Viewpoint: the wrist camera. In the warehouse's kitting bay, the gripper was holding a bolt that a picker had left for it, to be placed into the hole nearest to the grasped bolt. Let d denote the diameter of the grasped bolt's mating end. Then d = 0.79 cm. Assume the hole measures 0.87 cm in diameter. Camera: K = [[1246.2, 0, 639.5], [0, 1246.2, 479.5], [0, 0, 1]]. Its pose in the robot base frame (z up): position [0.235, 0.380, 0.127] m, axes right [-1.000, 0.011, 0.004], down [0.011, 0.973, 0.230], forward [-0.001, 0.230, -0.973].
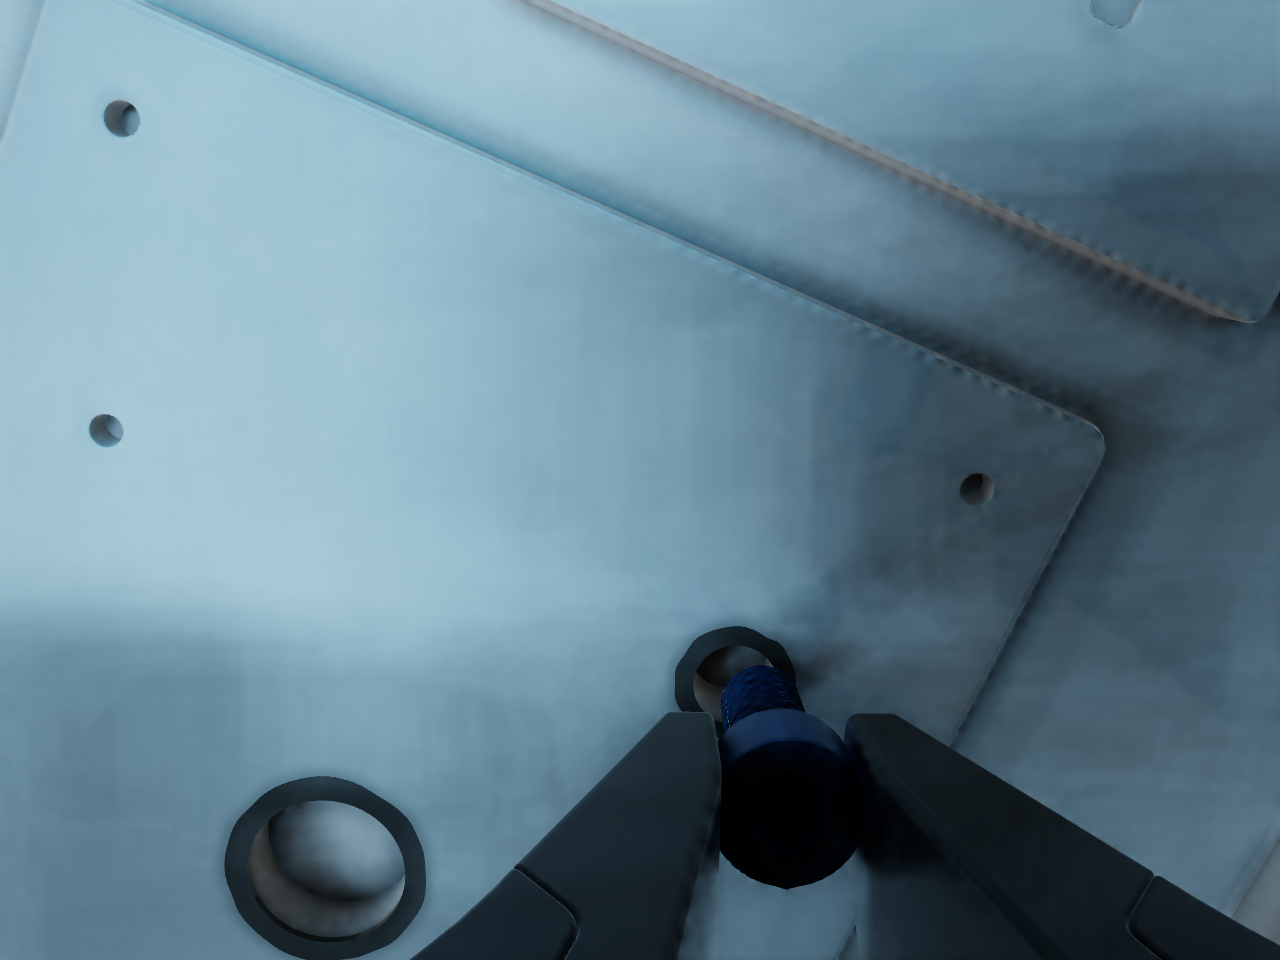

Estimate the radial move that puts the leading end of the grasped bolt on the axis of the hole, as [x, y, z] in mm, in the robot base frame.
[2.0, 0.6, 0.0]
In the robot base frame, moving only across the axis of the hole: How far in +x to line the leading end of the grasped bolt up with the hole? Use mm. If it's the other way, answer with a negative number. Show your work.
Move right ≈ -2.1 mm, along [-0.98, -0.21, 0.00]
Move away from the camera ≈ 0.1 mm, along [-0.21, 0.98, 0.00]
x: -2.1 × -0.98 + 0.1 × -0.21 = 2.0 mm
So: +2.0
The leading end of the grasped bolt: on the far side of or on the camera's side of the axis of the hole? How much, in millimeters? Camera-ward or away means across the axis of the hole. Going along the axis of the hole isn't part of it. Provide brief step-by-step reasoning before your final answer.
Leading end at (759, 701), hole at (735, 685)
Gap along the axis ≈ 5.7 mm
Pushed straight in, it lands at (754, 679)
Its miss has a component of 1.1 px towards the camera
Scale that way ≈ 8.92 px/mm
Offset = 1.1 / 8.92 = 0.1 mm
So: Camera's side, 0.1 mm
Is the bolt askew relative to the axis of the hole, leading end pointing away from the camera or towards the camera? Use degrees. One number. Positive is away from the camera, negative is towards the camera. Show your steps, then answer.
If it were straight, the bolt would be seen about 24° from end-on
It's seen about 19° from end-on
Its rear end leans 24 - 19 = 5° towards the camera, so its leading end points away from the camera
So: +5
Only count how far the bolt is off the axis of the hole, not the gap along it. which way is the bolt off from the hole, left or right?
right
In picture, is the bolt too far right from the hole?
Yes
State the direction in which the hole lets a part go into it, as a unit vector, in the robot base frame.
[0.00, 0.00, -1.00]
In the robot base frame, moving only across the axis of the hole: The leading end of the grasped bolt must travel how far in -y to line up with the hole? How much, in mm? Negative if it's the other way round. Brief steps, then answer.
Move right ≈ -2.1 mm, along [-0.98, -0.21, 0.00]
Move away from the camera ≈ 0.1 mm, along [-0.21, 0.98, 0.00]
y: -2.1 × -0.21 + 0.1 × 0.98 = 0.5 mm
So: -0.5
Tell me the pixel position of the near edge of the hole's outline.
(726, 646)
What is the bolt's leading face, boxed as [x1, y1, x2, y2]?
[720, 663, 799, 739]
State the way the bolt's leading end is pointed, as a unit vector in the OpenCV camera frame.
[0.01, -0.14, 0.99]
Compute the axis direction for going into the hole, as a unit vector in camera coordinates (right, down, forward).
[0.00, -0.23, 0.97]
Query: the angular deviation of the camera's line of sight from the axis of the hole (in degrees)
23°
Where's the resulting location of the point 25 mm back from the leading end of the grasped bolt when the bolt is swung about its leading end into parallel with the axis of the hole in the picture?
(790, 826)
